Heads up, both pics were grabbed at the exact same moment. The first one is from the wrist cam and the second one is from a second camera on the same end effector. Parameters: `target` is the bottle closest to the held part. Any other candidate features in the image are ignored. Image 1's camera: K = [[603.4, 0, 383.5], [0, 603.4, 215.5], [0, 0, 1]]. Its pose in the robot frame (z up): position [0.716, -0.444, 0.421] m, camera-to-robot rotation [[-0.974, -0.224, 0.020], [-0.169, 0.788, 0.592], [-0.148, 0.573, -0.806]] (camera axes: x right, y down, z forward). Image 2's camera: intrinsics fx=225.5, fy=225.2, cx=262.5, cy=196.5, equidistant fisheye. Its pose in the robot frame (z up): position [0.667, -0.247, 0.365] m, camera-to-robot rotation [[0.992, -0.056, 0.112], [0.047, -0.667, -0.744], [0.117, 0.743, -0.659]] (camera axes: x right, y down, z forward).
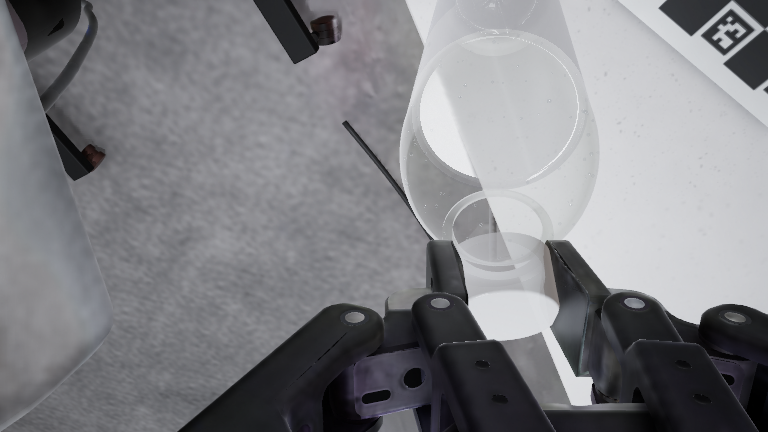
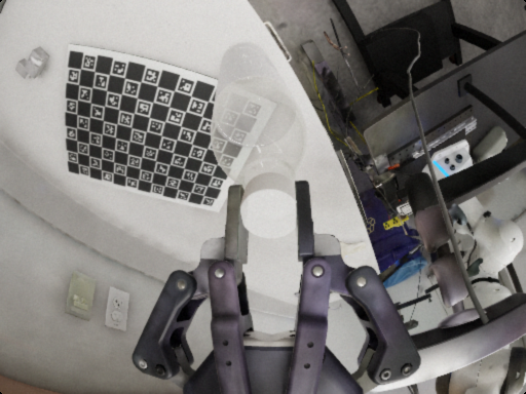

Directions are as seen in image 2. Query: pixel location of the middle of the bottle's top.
(268, 182)

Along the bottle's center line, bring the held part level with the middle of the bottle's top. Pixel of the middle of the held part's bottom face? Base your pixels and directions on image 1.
(497, 237)

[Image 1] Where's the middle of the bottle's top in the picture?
(497, 239)

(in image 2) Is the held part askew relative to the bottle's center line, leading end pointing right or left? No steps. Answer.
Right

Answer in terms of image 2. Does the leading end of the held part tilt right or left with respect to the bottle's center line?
Right

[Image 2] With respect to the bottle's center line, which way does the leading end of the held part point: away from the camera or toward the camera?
Away

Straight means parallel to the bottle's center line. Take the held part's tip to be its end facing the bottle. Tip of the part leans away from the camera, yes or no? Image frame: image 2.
Yes

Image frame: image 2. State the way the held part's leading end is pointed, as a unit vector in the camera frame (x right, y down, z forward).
[0.07, -0.51, 0.86]

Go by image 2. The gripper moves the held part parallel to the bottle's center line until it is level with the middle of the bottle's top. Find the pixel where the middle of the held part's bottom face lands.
(268, 182)

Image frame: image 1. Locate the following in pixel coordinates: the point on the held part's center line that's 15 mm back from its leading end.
(503, 309)

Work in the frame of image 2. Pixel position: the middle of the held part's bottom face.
(271, 197)

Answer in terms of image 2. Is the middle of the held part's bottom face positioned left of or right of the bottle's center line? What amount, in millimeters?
Right, 0.1 mm

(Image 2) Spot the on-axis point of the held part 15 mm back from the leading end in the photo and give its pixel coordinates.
(269, 212)

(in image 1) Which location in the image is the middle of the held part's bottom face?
(497, 261)

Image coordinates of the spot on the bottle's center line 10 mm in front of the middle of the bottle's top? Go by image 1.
(497, 260)

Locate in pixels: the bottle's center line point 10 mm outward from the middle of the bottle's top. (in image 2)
(270, 194)

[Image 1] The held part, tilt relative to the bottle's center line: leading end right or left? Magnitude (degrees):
Left, 6 deg
